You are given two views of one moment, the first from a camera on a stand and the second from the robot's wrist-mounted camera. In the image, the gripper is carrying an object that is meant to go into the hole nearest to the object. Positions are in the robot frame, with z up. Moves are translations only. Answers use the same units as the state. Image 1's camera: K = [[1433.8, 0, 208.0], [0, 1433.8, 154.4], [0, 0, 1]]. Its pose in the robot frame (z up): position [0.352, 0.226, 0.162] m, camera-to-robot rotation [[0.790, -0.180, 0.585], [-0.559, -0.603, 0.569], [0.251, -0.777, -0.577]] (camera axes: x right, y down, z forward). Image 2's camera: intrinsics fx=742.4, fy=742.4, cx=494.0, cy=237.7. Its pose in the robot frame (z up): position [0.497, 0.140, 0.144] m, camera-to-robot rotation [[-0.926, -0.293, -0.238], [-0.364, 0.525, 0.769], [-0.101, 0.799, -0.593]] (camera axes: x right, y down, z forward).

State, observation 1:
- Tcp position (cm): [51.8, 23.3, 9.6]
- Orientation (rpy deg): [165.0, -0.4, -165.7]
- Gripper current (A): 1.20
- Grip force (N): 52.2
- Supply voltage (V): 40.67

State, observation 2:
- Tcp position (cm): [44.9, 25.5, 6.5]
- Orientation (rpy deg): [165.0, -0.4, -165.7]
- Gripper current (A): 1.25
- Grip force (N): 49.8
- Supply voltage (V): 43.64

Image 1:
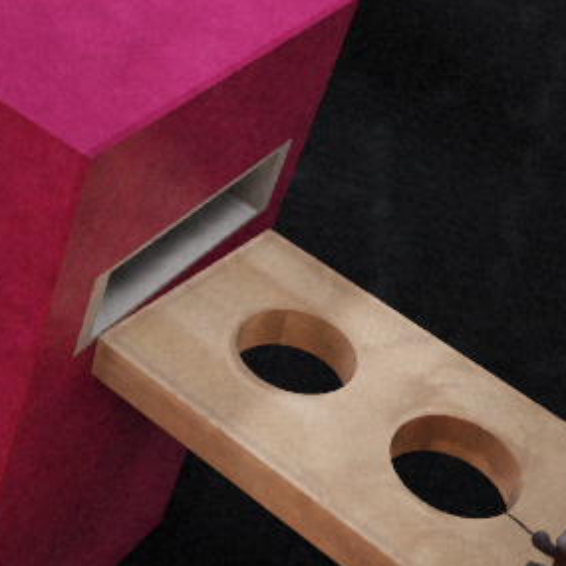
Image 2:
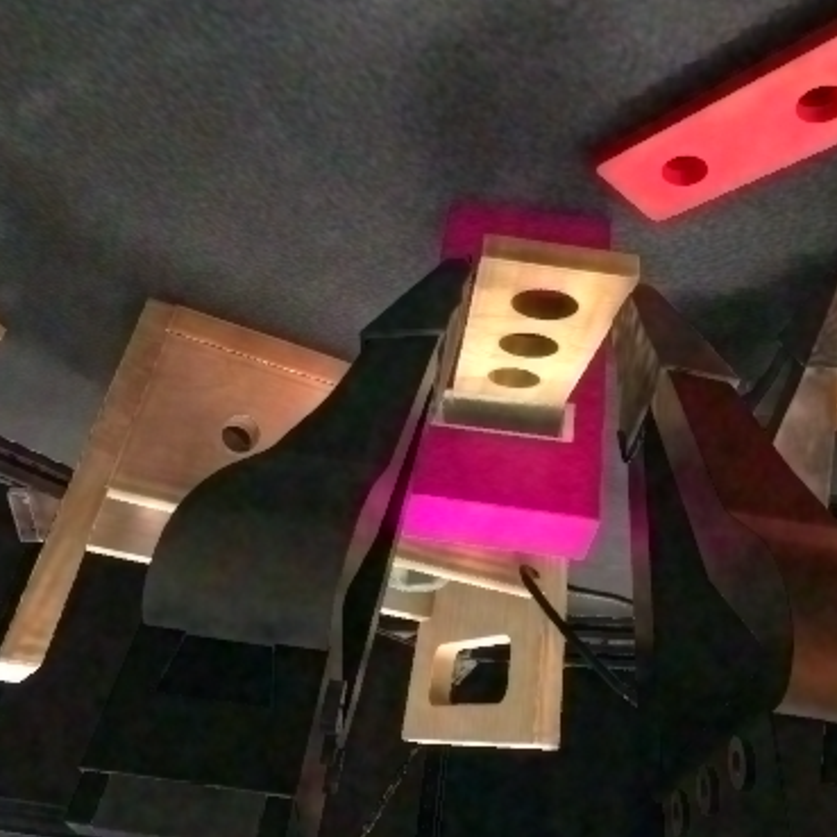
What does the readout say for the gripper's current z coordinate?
6.5 cm
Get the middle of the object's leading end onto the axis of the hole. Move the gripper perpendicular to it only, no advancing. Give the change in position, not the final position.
[0.1, 0.1, 0.6]
